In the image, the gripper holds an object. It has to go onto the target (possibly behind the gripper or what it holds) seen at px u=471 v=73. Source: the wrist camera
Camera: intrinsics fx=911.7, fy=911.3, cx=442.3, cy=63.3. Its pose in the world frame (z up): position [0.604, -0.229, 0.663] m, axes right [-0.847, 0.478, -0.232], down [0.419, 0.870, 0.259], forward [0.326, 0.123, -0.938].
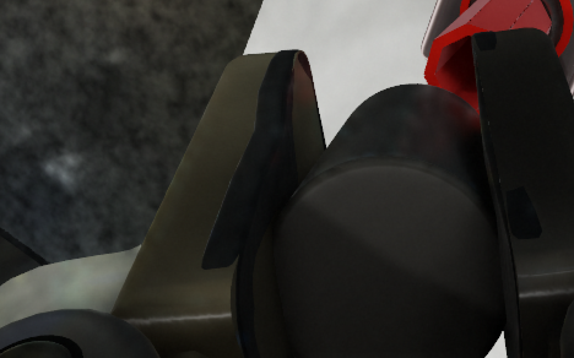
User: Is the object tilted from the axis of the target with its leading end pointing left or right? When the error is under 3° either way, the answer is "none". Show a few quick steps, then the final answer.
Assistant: Leading end at (415, 163)
30 mm back along its center line: (393, 258)
If it were straight, that would be at (308, 311)
The difference has a component of 82.1 px right
At about 13.25 px/mm, that's 82.1 / 13.25 = 6.2 mm
Its back end leans asin(6.2 / 30) = 12° that way, so its leading end points left
So: Left

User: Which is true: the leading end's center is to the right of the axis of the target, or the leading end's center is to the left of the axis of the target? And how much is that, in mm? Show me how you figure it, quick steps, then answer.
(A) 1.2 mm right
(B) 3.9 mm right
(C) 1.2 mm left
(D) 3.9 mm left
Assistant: Leading end at (415, 163), target at (471, 73)
Gap along the axis ≈ 22.8 mm
Pushed straight on, it lands at (462, 98)
Its miss has a component of 9.3 px left
Scale that way ≈ 7.73 px/mm
Offset = 9.3 / 7.73 = 1.2 mm
So: C

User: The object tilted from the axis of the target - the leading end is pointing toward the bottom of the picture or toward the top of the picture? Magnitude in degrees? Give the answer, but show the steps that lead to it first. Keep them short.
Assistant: Leading end at (415, 163)
30 mm back along its center line: (393, 258)
If it were straight, that would be at (308, 311)
The difference has a component of 57.0 px toward the top of the picture
At about 12.44 px/mm, that's 57.0 / 12.44 = 4.6 mm
Its back end leans asin(4.6 / 30) = 9° that way, so its leading end points toward the bottom of the picture
So: 9° down

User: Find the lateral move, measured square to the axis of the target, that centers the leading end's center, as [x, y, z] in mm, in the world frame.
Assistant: [-2.7, -2.4, 0.0]

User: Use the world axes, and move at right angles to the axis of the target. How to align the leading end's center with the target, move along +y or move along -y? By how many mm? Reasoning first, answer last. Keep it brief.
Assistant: Move right ≈ 1.2 mm, along [-0.87, 0.49, 0.00]
Move toward the bottom of the picture ≈ -3.4 mm, along [0.49, 0.87, 0.00]
y: 1.2 × 0.49 + -3.4 × 0.87 = -2.4 mm
So: 2.4 mm -y

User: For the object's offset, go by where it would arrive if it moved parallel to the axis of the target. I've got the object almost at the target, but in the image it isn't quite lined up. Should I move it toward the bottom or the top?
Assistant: top

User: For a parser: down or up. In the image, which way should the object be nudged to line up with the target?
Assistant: up

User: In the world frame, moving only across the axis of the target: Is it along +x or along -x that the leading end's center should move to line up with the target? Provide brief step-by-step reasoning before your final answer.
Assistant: Move right ≈ 1.2 mm, along [-0.87, 0.49, 0.00]
Move toward the bottom of the picture ≈ -3.4 mm, along [0.49, 0.87, 0.00]
x: 1.2 × -0.87 + -3.4 × 0.49 = -2.7 mm
So: -x

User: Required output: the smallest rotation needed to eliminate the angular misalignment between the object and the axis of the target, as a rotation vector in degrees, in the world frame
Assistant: [-2, 15, 0]

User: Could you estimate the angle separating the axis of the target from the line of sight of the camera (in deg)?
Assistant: 20

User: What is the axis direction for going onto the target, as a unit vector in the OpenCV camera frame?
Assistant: [0.23, -0.26, 0.94]

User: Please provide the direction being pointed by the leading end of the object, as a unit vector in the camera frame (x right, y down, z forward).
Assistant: [0.02, -0.12, 0.99]
